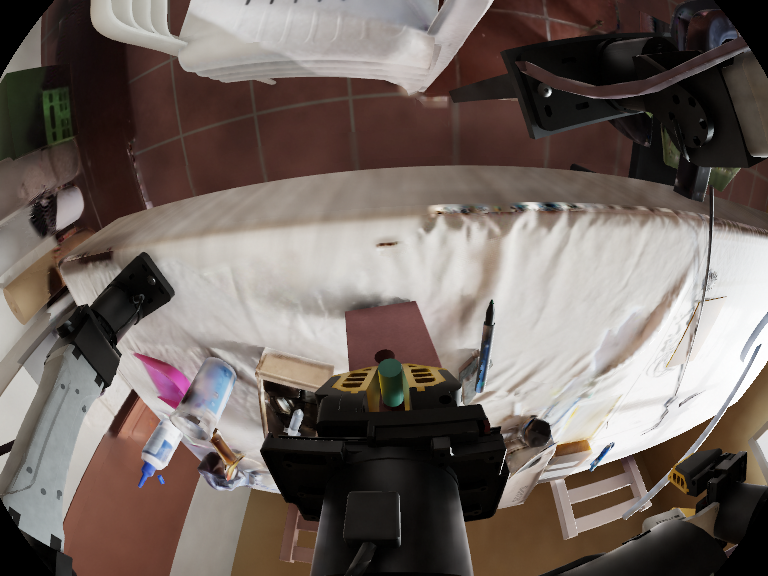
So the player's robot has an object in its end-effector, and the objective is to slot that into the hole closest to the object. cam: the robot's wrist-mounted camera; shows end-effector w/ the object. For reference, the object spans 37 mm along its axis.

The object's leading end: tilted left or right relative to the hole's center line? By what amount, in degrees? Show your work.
Leading end at (393, 398)
30 mm back along its center line: (390, 374)
If it were straight, that would be at (390, 371)
The difference has a component of 0.2 px right
At about 1.55 px/mm, that's 0.2 / 1.55 = 0.1 mm
Its tail end leans asin(0.1 / 30) = 0° that way
So: 0°

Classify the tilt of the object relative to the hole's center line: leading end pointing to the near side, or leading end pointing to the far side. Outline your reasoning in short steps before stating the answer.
Leading end at (393, 398)
30 mm back along its center line: (390, 374)
If it were straight, that would be at (390, 371)
The difference has a component of 2.6 px to the near side
At about 1.16 px/mm, that's 2.6 / 1.16 = 2.2 mm
Its tail end leans asin(2.2 / 30) = 4° that way, so its leading end points to the far side
So: far side

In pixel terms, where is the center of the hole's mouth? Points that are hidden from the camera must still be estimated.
(393, 400)

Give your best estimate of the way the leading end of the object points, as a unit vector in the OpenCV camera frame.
[0.07, 0.79, 0.61]

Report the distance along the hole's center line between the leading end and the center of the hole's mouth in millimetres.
4.2 mm

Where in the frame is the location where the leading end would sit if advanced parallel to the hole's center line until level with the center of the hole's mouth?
(393, 401)
